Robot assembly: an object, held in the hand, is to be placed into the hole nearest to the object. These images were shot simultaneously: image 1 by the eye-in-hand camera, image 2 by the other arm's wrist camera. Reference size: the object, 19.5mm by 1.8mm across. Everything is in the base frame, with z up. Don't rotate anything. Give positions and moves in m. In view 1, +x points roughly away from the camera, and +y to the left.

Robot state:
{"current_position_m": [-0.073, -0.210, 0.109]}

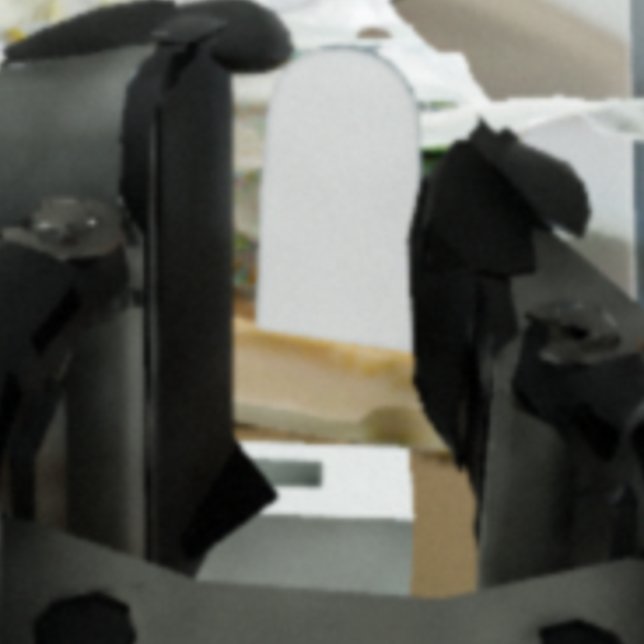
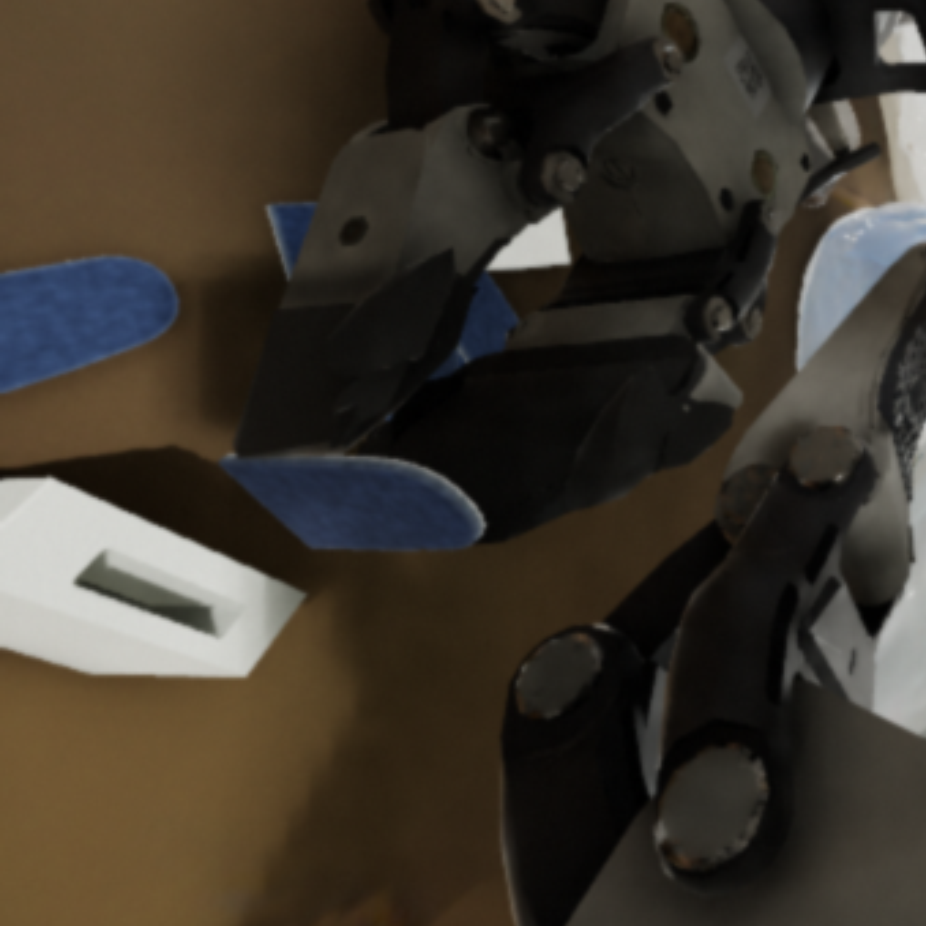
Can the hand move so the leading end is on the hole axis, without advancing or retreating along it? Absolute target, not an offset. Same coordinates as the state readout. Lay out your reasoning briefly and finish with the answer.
Now at [-0.073, -0.210, 0.109]
Move by [0.008, 0.013, 0.000]
x: -0.073 + 0.008 = -0.065
y: -0.210 + 0.013 = -0.197
z: 0.109 + 0.000 = 0.109
=> [-0.065, -0.197, 0.109]
